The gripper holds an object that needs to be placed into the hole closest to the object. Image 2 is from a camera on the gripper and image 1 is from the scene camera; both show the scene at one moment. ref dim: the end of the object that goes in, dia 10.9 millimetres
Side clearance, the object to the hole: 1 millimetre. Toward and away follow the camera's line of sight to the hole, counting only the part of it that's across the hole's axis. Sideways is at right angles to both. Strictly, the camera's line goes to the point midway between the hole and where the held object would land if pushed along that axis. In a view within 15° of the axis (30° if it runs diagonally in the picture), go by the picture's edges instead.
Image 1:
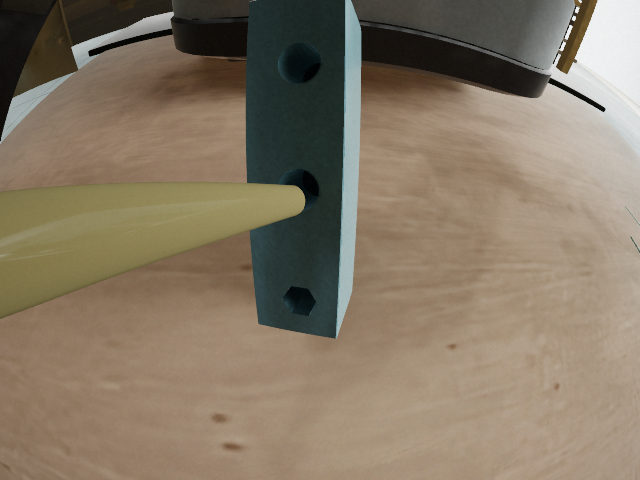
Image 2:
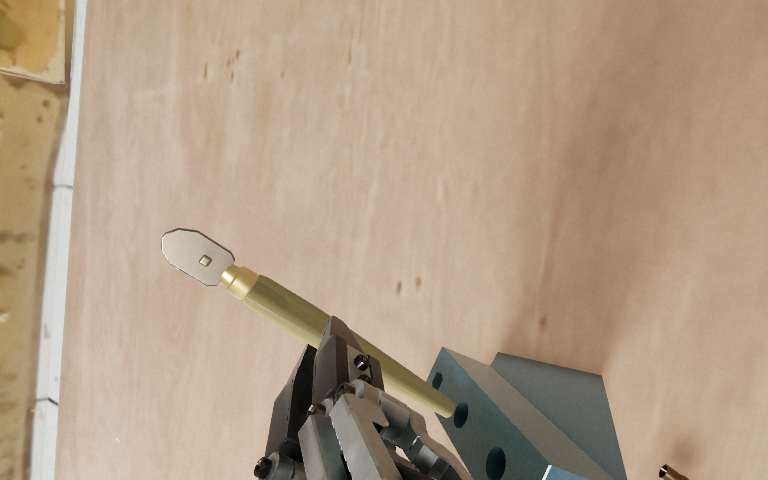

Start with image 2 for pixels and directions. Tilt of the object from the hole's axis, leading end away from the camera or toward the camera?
away
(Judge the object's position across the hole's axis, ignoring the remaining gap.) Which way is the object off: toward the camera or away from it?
Away from the camera, 1.9 mm.
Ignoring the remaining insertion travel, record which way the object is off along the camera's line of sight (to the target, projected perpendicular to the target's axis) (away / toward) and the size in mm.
Away, 1.9 mm
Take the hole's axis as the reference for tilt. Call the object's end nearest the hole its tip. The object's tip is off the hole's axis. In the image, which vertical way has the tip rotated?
Down
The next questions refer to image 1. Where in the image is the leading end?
(291, 200)
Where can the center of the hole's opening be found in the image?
(297, 190)
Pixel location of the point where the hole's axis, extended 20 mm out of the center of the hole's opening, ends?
(270, 204)
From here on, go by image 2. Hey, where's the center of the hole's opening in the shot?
(460, 414)
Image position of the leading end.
(448, 409)
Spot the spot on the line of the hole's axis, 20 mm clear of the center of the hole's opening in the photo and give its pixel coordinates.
(425, 401)
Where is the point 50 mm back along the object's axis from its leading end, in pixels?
(371, 361)
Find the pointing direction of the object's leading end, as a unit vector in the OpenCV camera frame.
[0.76, 0.57, 0.31]
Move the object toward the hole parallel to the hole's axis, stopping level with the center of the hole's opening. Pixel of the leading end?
(459, 413)
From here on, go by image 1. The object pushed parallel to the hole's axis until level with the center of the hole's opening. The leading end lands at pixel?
(298, 196)
